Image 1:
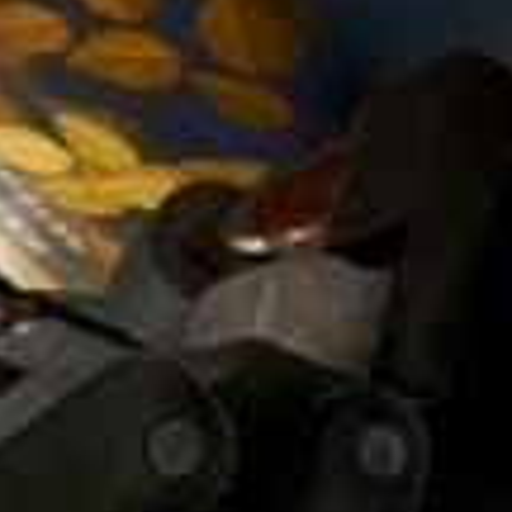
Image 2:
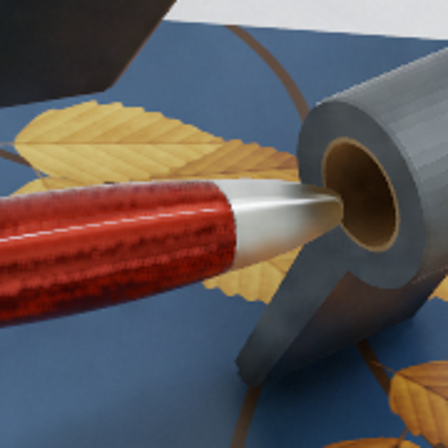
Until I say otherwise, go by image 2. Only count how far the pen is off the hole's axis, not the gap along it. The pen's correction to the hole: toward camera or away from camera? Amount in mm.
Toward camera, 2.1 mm.
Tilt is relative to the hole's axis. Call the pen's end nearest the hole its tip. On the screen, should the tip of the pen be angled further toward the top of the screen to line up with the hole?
Yes
